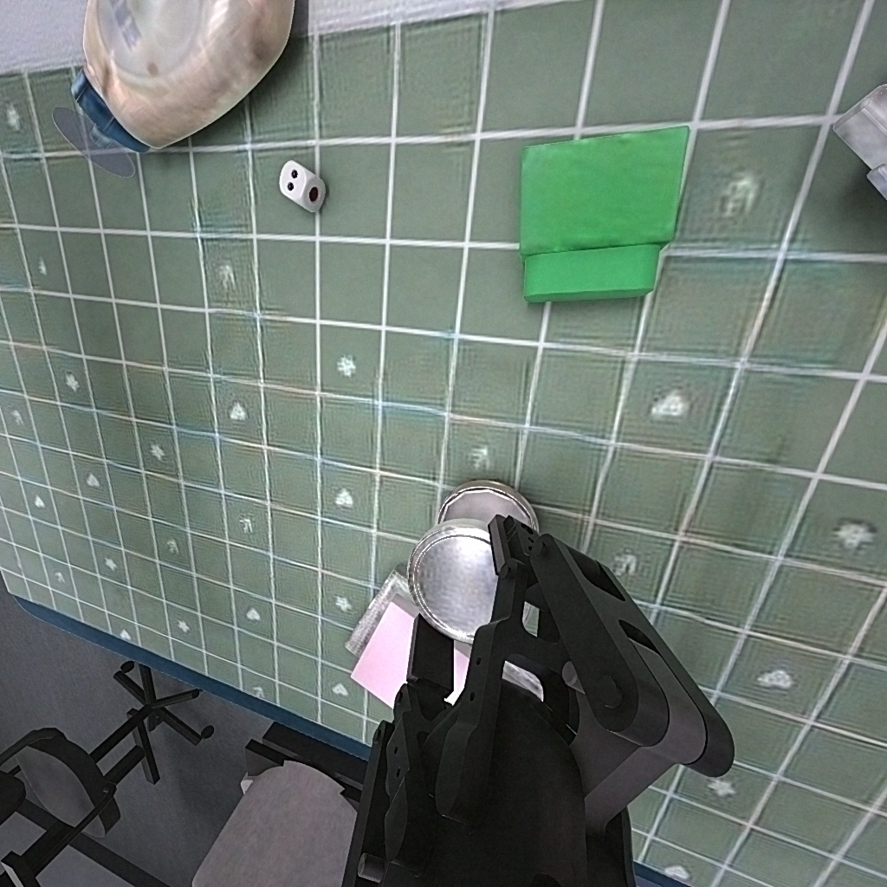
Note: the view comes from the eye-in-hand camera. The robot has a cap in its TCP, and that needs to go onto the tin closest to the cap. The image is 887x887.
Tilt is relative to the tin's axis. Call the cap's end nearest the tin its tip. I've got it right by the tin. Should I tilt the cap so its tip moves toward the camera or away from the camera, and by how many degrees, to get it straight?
Tip toward the camera, 4°
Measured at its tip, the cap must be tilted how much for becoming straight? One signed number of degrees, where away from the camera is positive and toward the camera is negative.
-4°
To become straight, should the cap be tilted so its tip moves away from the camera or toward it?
It should be tilted so its tip moves toward the camera.
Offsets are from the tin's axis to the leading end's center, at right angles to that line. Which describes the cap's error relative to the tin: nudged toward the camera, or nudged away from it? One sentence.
It's nudged away from the camera.
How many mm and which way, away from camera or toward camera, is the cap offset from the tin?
4.0 mm away from the camera.
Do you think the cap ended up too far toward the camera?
No
